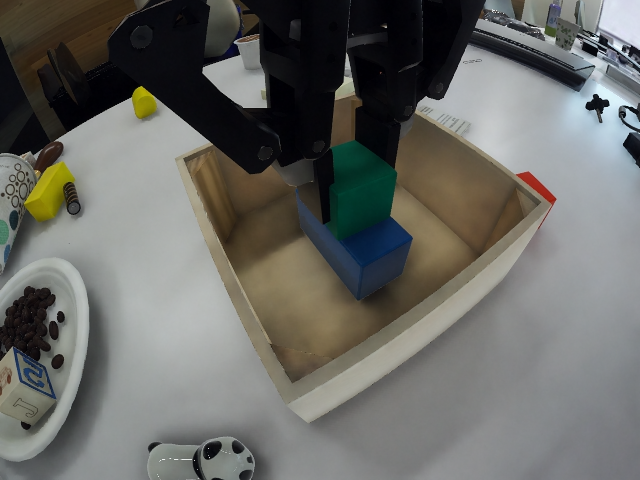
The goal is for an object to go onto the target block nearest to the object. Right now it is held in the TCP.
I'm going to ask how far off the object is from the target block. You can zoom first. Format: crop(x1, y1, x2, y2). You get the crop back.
crop(220, 100, 440, 320)
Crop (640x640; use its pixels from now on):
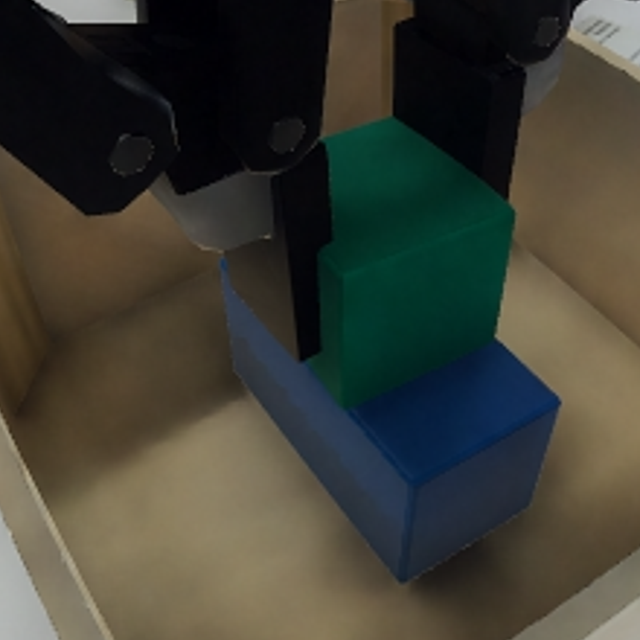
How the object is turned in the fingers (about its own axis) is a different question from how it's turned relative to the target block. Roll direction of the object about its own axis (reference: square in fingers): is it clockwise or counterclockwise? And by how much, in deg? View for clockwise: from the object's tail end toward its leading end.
5.1 deg clockwise
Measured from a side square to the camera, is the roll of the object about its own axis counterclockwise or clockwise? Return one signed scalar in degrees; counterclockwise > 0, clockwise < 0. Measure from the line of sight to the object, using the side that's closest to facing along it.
32.1
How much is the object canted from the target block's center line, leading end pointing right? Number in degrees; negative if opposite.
-0.4
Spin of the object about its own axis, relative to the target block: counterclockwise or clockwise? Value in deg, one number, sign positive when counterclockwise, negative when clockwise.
-3.5
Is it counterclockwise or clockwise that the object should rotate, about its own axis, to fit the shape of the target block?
counterclockwise
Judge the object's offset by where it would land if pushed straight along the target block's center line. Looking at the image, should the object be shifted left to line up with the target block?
No
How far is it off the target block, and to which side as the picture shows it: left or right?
0.8 mm to the left
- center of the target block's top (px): (378, 322)
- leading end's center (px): (373, 316)
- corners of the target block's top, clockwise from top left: (214, 257), (351, 199), (566, 399), (413, 490)
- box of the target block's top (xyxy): [214, 199, 566, 490]
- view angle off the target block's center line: 44.3 deg
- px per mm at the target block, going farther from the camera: 4.3
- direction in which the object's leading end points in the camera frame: [0.06, 0.62, 0.78]
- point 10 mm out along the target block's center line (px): (378, 277)
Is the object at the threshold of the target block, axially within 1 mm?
yes
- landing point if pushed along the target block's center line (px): (373, 319)
